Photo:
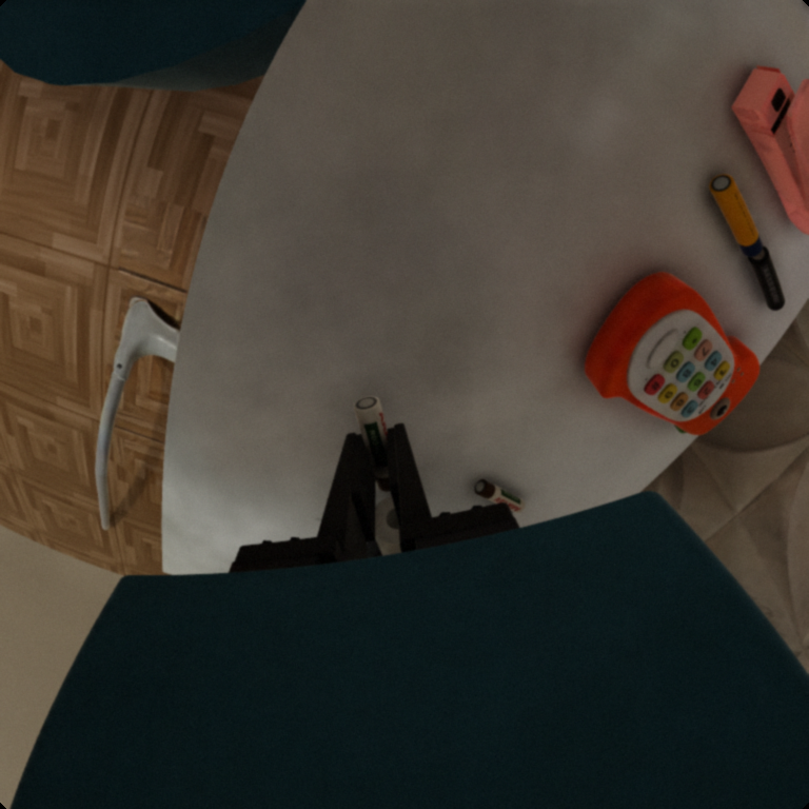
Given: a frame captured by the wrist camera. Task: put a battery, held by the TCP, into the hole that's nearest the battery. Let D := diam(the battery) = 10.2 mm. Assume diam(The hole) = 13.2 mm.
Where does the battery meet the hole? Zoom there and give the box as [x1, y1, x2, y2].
[350, 430, 510, 590]
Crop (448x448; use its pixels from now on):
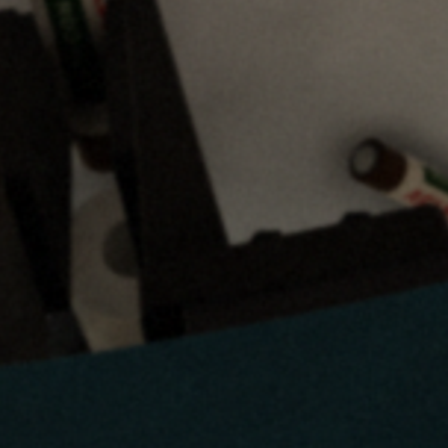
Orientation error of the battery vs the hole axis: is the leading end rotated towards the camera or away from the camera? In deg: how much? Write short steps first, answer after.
If it were straight, the battery would be seen about 39° from end-on
It's seen about 46° from end-on
Its rear end leans 46 - 39 = 7° away from the camera, so its leading end points towards the camera
Answer: towards, 7°
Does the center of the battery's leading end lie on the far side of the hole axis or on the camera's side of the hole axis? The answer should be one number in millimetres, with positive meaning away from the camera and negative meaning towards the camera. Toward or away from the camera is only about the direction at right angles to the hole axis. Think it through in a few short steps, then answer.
Leading end at (111, 157), hole at (138, 246)
Gap along the axis ≈ 26.4 mm
Pushed straight in, it lands at (139, 245)
Its miss has a component of 0.2 px away from the camera
Scale that way ≈ 4.68 px/mm
Offset = 0.2 / 4.68 = 0.0 mm
Answer: 0.0
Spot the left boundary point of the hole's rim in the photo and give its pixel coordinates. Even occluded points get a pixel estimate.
(102, 257)
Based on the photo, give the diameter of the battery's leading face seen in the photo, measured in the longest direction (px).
60 px
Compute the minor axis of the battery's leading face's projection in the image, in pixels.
41 px
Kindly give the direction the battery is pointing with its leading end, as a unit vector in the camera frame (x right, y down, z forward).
[0.17, 0.82, 0.54]
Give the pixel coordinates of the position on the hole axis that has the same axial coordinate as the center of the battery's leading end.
(110, 157)
